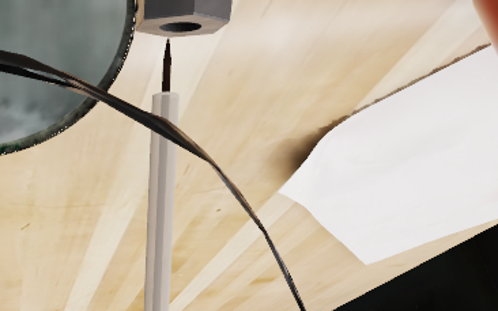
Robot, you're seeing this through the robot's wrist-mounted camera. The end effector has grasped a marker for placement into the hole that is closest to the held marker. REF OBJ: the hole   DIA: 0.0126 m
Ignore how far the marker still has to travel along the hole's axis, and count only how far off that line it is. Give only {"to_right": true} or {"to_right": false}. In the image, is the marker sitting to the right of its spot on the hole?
{"to_right": false}
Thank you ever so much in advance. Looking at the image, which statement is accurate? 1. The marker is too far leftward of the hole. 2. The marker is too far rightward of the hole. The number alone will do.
1
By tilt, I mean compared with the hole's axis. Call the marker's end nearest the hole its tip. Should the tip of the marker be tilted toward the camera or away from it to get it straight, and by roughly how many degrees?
Toward the camera, 8°
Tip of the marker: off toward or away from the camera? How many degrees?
Away, 8°
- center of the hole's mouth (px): [180, 27]
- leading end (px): [168, 38]
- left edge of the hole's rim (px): [159, 27]
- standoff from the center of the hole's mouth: 3 mm
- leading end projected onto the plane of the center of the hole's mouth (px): [169, 25]
